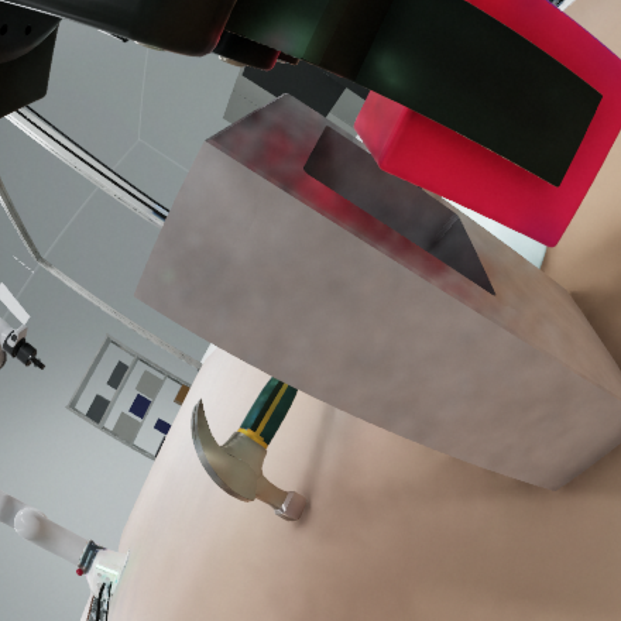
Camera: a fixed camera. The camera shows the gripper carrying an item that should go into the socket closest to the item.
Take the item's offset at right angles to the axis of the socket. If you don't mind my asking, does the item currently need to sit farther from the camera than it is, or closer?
closer
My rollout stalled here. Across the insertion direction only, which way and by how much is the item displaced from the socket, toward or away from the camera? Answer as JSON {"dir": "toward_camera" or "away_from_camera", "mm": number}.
{"dir": "away_from_camera", "mm": 2.5}
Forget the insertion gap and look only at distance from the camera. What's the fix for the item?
Move it toward the camera.
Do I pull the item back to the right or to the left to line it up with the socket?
left
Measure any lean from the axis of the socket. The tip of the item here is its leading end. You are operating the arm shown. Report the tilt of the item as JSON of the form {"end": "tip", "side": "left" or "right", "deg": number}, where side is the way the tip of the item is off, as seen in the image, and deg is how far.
{"end": "tip", "side": "right", "deg": 10}
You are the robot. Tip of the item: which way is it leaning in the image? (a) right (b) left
a
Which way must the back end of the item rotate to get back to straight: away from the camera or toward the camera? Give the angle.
Toward the camera, 2°
